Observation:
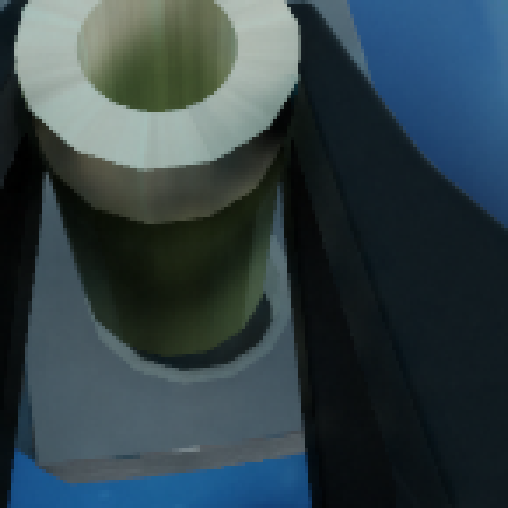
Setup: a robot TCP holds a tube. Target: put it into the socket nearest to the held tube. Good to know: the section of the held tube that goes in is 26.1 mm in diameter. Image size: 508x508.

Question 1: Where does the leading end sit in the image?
(172, 275)
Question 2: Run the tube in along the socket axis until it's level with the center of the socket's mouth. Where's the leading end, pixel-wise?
(179, 325)
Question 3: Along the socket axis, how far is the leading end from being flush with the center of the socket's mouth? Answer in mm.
Unclear from this far: roughly 27 to 47 mm. A closer look would settle it.
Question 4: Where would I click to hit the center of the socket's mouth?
(189, 288)
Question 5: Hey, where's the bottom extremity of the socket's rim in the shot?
(188, 370)
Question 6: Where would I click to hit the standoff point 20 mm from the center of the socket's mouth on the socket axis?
(187, 257)
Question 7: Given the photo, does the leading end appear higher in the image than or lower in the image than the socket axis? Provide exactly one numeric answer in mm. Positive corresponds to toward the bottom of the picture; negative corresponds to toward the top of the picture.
7.3
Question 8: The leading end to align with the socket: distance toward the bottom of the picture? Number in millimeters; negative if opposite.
-7.3
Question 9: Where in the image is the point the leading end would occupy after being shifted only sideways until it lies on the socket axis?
(185, 231)
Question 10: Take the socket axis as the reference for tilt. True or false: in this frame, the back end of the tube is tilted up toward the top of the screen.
True
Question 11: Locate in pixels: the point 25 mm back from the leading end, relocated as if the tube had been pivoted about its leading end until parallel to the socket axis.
(165, 223)
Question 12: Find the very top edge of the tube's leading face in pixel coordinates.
(175, 199)
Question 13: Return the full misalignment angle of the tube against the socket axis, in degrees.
4
